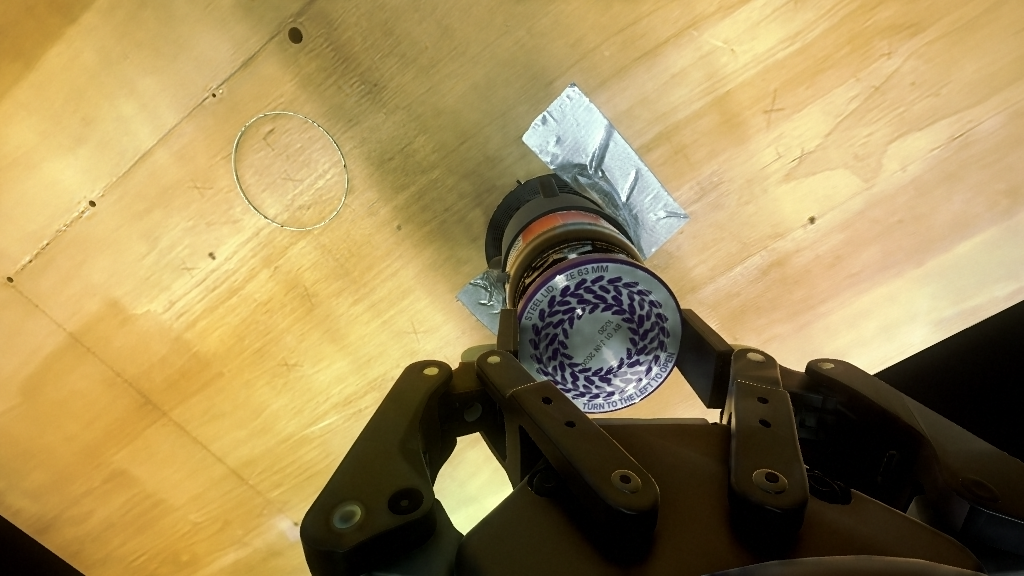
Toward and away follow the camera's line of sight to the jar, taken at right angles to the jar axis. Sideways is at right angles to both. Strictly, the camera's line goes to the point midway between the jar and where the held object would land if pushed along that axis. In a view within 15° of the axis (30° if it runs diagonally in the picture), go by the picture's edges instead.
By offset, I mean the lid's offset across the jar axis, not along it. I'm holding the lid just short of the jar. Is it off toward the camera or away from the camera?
It's off away from the camera.
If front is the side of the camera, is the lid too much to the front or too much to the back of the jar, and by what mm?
Too much to the back, 3.5 mm.
